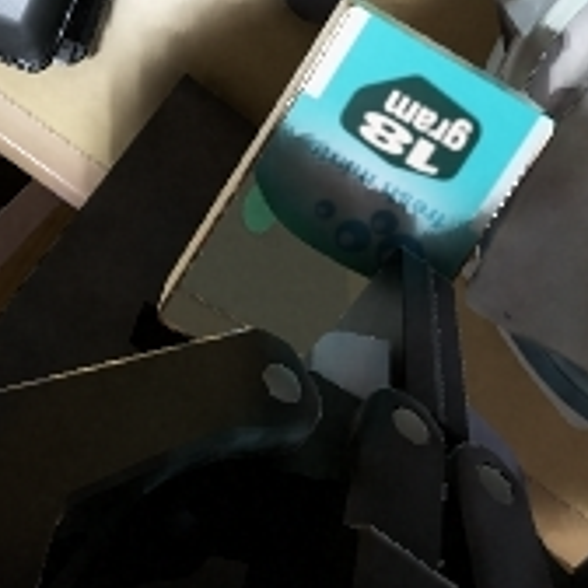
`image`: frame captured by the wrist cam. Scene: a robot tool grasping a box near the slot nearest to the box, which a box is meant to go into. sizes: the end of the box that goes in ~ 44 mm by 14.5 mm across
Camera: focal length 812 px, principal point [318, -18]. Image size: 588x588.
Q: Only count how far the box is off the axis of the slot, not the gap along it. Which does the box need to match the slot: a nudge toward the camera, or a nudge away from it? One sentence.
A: It needs a nudge away from the camera.
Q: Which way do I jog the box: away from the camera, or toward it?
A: away
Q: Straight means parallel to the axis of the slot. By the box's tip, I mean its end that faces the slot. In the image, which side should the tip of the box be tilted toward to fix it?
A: Left
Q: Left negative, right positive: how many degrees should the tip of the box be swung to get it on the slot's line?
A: -7°
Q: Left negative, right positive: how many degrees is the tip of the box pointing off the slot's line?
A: 7°
